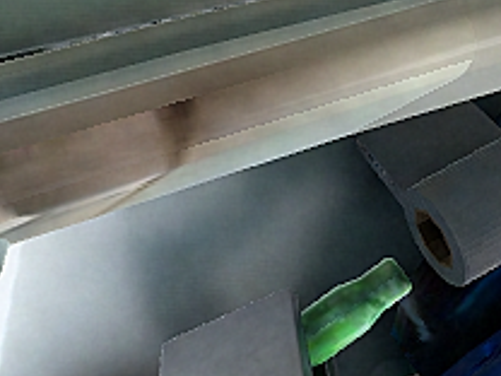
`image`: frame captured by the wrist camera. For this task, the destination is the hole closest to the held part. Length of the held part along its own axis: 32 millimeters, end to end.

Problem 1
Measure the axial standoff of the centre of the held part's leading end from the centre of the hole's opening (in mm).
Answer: 6.4
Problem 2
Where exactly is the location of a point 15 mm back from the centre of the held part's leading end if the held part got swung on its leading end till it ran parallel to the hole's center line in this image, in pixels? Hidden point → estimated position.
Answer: (339, 307)
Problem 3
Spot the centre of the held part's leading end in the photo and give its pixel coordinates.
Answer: (401, 272)
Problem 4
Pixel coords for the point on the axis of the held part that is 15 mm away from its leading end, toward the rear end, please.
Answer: (342, 315)
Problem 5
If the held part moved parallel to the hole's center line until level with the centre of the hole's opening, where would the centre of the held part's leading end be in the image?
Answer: (427, 257)
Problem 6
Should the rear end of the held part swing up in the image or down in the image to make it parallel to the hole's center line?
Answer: up
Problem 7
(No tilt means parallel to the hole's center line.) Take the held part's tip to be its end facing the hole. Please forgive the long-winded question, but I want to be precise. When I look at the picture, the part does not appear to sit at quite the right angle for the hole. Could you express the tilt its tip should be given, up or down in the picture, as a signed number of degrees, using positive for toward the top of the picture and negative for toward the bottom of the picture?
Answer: -7°
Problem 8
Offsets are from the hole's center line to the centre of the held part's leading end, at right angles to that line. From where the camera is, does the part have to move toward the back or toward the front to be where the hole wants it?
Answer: front
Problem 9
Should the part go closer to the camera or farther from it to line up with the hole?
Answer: Closer
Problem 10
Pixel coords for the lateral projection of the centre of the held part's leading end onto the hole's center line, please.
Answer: (405, 253)
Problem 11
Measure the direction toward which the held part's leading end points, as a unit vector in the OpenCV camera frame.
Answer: [0.81, -0.59, -0.02]
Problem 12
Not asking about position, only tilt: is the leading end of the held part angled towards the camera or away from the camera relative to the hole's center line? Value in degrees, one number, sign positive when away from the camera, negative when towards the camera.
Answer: -10
